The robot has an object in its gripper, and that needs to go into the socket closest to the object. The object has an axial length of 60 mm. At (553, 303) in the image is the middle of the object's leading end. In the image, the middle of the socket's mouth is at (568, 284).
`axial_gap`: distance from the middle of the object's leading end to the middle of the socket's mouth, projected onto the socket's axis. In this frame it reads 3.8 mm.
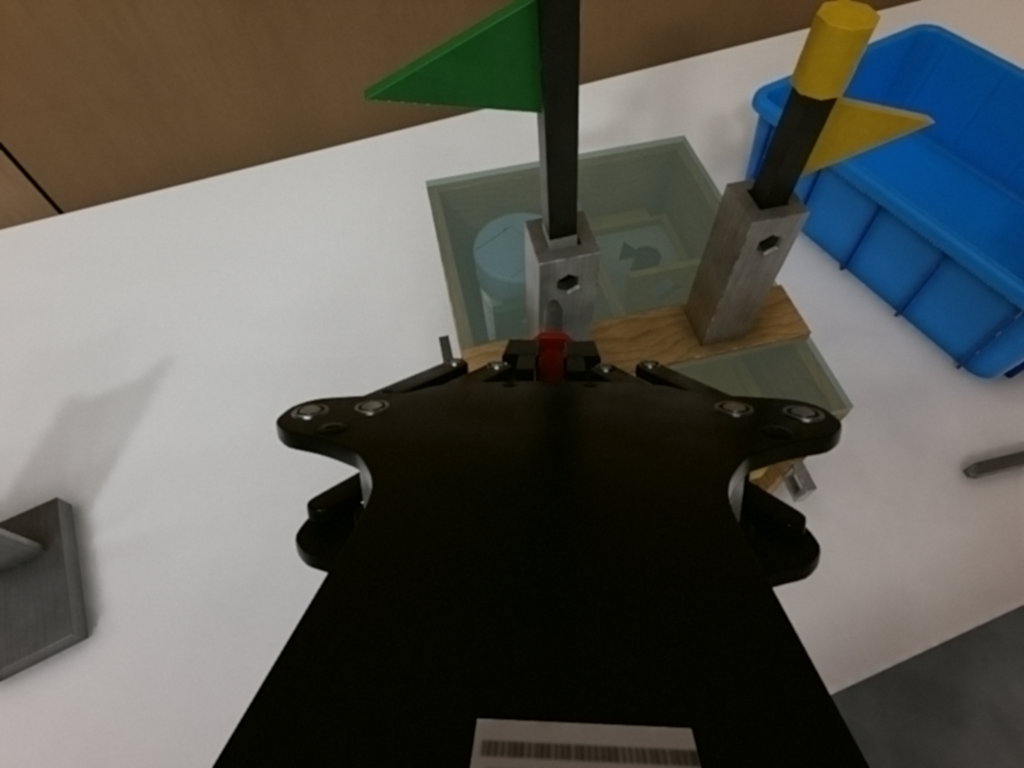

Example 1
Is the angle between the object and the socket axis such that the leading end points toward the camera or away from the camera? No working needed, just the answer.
away
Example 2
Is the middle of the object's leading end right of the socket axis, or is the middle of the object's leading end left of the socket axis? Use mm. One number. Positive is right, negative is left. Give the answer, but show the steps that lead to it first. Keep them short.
Leading end at (553, 303), socket at (568, 284)
Gap along the axis ≈ 3.8 mm
Pushed straight in, it lands at (551, 294)
Its miss has a component of 19.9 px left
Scale that way ≈ 3.06 px/mm
Offset = 19.9 / 3.06 = 6.5 mm
Answer: -6.5
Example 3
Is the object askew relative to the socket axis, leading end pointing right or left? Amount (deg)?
11° right
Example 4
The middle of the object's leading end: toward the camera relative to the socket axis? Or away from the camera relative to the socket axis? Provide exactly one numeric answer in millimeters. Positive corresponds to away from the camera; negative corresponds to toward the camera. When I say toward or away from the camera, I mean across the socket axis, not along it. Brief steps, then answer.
Leading end at (553, 303), socket at (568, 284)
Gap along the axis ≈ 3.8 mm
Pushed straight in, it lands at (551, 294)
Its miss has a component of 3.8 px away from the camera
Scale that way ≈ 1.92 px/mm
Offset = 3.8 / 1.92 = 2.0 mm
Answer: 2.0
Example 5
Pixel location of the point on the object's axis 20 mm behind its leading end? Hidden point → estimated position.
(552, 339)
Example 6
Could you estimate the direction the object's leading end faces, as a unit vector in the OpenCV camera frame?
[0.07, -0.65, 0.75]
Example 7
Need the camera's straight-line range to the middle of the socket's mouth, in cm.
19.2 cm
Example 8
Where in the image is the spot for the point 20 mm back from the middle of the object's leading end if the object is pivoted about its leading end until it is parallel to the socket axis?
(570, 351)
